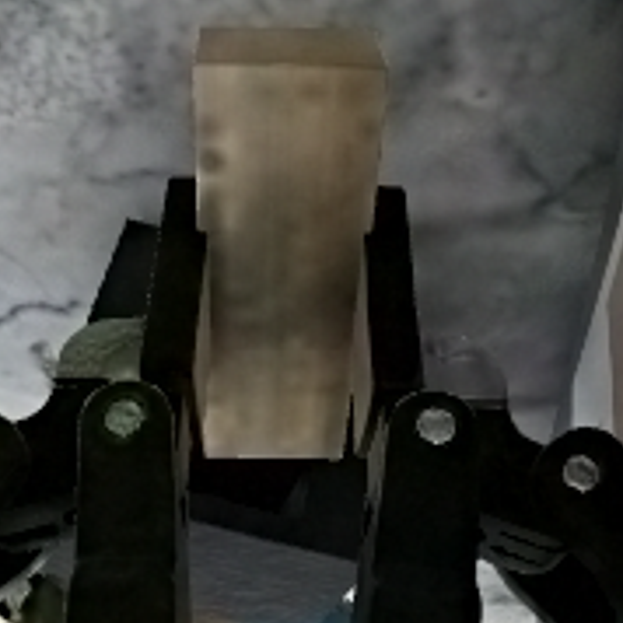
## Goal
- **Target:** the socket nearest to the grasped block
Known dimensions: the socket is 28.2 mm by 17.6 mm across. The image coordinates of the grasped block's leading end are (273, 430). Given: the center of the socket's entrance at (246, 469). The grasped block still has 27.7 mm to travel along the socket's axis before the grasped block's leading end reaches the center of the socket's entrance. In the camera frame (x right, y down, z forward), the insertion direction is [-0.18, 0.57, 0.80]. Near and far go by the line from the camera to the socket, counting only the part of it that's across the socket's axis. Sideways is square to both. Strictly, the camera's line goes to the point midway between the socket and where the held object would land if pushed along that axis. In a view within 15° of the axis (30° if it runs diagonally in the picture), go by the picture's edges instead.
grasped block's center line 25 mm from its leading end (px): (278, 328)
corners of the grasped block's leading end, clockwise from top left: (207, 402), (337, 403), (342, 460), (204, 458)
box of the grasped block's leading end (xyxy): [204, 402, 342, 460]
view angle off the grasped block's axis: 43°
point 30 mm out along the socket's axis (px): (278, 396)
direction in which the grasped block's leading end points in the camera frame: [0.01, 0.74, 0.67]
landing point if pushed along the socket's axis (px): (243, 494)
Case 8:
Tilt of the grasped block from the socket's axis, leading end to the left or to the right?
right
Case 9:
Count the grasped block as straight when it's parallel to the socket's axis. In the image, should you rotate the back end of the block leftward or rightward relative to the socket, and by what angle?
Rightward, 15°
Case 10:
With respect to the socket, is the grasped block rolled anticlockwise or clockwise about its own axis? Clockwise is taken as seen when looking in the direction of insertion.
anticlockwise
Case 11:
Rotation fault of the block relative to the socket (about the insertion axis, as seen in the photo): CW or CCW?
CCW
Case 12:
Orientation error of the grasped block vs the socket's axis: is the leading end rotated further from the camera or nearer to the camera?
nearer
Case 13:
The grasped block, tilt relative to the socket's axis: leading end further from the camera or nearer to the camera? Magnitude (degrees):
8° nearer
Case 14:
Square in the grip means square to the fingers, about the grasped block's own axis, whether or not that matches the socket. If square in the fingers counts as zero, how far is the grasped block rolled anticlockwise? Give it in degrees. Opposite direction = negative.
+2
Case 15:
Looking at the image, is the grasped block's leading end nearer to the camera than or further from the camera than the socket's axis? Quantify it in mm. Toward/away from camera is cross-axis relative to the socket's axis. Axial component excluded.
6.1 mm nearer
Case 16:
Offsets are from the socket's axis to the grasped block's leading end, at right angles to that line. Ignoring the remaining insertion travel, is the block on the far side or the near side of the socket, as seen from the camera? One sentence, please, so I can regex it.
It is on the near side.
